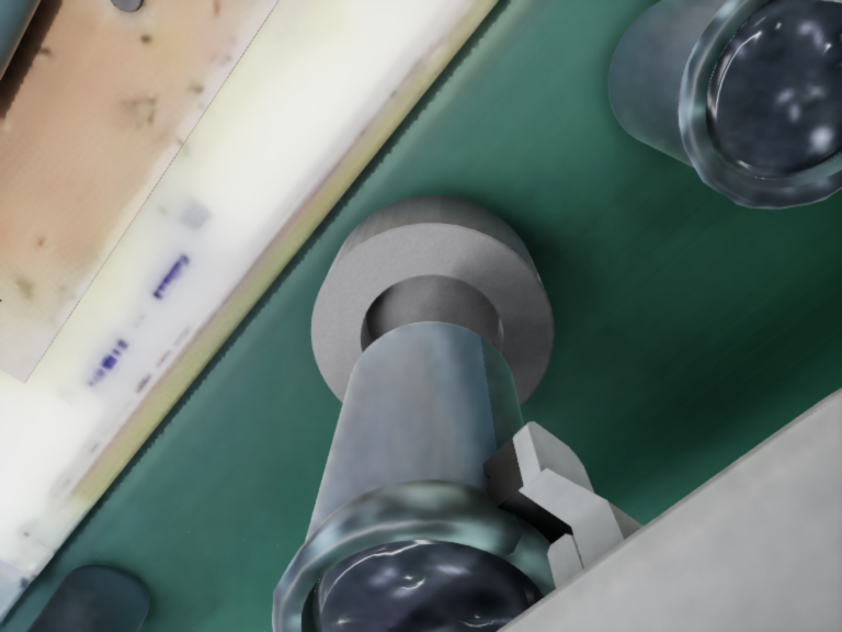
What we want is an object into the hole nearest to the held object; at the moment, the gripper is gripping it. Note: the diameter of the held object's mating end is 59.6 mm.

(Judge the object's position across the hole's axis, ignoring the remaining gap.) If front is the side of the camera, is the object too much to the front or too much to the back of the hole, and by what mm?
Too much to the front, 3.2 mm.
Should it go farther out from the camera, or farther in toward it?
Farther out from the camera, 3.2 mm.
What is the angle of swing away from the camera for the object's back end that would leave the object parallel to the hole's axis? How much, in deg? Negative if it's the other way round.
1
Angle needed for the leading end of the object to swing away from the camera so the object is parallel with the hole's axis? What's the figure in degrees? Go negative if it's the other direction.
-1
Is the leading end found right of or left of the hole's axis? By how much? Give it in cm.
right, 0.05 cm
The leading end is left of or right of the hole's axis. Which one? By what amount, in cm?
right, 0.05 cm
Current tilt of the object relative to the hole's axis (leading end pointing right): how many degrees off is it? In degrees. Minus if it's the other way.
0
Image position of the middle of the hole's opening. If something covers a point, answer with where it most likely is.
(431, 341)
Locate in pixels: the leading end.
(431, 392)
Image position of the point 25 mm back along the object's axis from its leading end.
(430, 433)
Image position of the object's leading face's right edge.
(511, 394)
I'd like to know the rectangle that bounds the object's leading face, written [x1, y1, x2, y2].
[351, 319, 511, 456]
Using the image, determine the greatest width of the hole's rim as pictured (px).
143 px
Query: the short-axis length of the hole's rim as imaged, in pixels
126 px
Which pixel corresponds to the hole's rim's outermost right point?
(503, 343)
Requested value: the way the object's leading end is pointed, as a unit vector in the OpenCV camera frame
[0.03, -0.42, 0.91]
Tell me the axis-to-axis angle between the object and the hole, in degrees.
1°
